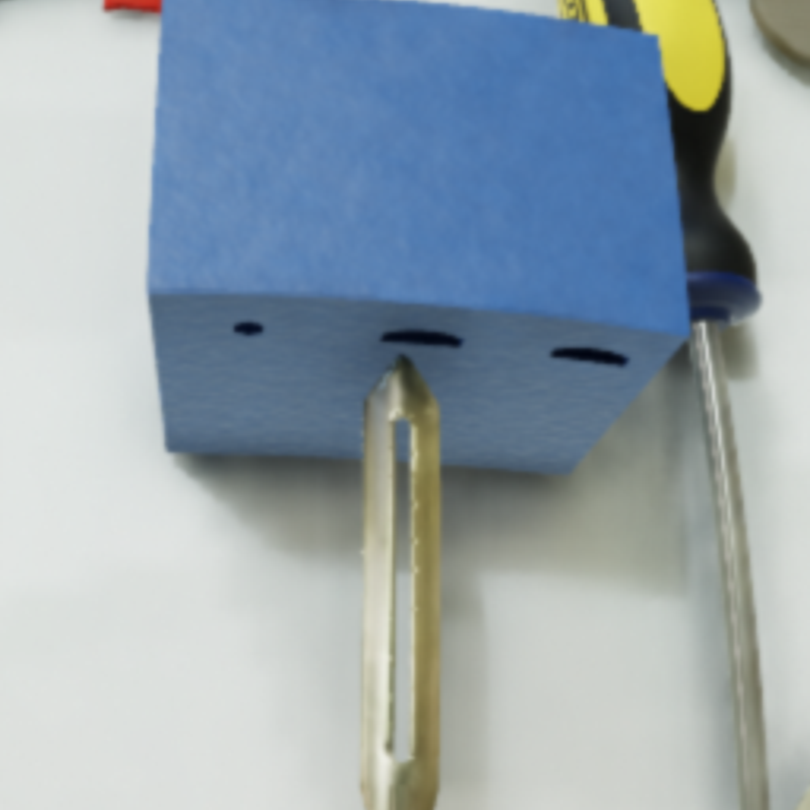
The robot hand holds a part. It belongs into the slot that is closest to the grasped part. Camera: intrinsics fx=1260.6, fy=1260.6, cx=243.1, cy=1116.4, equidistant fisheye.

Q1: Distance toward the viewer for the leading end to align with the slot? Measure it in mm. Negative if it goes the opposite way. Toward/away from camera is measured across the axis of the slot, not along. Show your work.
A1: Leading end at (402, 355), slot at (423, 337)
Gap along the axis ≈ 1.9 mm
Pushed straight in, it lands at (402, 343)
Its miss has a component of 5.9 px away from the viewer
Scale that way ≈ 3.16 px/mm
Offset = 5.9 / 3.16 = 1.9 mm
=> 1.9
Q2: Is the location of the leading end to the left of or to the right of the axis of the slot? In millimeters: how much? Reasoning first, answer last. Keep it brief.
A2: Leading end at (402, 355), slot at (423, 337)
Gap along the axis ≈ 1.9 mm
Pushed straight in, it lands at (402, 343)
Its miss has a component of 20.8 px to the left
Scale that way ≈ 7.79 px/mm
Offset = 20.8 / 7.79 = 2.7 mm
=> 2.7 mm left
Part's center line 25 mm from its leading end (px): (401, 532)
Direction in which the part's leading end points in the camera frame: [0.03, -0.98, -0.19]
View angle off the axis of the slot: 64°
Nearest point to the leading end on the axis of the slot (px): (423, 350)
